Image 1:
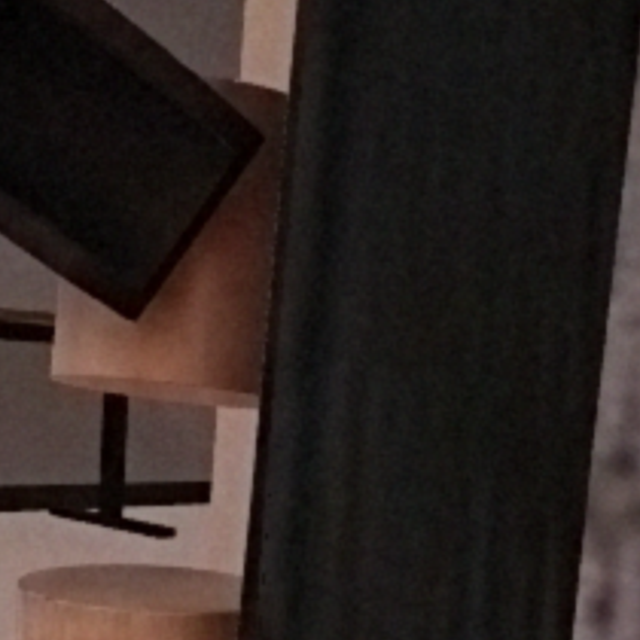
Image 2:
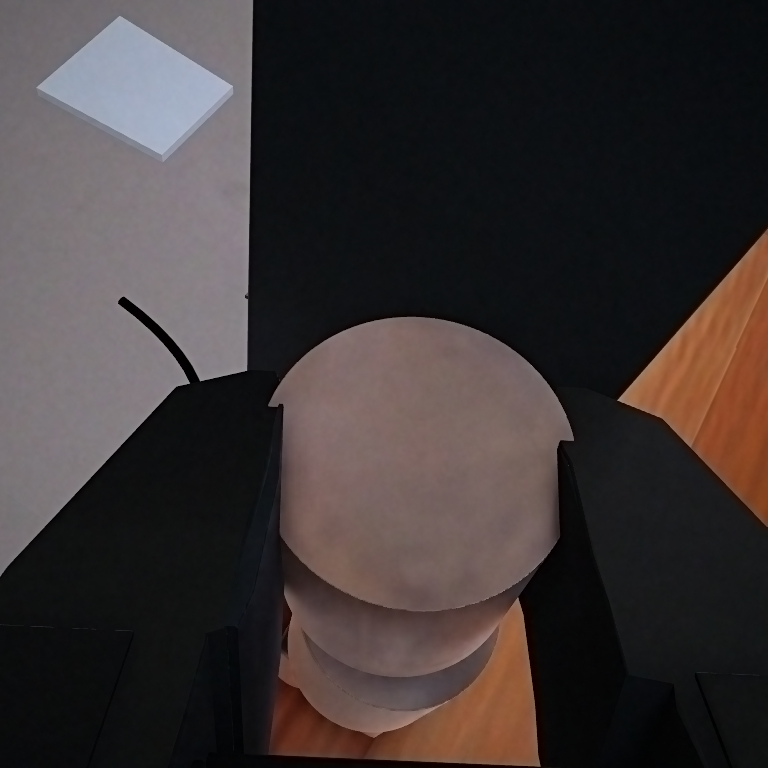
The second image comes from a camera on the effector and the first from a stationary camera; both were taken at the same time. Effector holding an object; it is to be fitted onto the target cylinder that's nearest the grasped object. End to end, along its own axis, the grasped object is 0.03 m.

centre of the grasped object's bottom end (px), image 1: (181, 394)
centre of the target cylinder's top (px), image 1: (152, 585)
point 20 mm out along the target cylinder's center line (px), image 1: (162, 401)
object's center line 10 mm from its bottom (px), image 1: (191, 302)
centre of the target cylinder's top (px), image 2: (401, 602)
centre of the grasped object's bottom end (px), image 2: (397, 553)
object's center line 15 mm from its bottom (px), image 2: (406, 509)
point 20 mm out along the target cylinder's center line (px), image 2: (429, 564)
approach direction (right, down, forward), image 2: [-0.15, 0.46, 0.87]
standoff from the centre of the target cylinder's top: 21 mm
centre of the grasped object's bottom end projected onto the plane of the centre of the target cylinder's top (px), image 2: (373, 594)
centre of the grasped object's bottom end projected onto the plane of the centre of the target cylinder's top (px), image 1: (171, 581)
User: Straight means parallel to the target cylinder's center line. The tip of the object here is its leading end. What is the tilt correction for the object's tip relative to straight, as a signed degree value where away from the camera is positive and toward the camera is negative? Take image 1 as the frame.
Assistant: +5°
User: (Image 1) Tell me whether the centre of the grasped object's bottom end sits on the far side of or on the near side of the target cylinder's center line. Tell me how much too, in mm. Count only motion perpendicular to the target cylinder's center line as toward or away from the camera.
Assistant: 4 mm to the far side
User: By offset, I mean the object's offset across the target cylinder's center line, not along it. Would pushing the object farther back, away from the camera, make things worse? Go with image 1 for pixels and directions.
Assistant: Yes
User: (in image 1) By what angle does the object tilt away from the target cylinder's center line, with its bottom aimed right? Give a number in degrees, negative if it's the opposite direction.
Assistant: -3
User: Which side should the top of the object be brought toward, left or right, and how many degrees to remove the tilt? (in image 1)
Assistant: Left, 3°
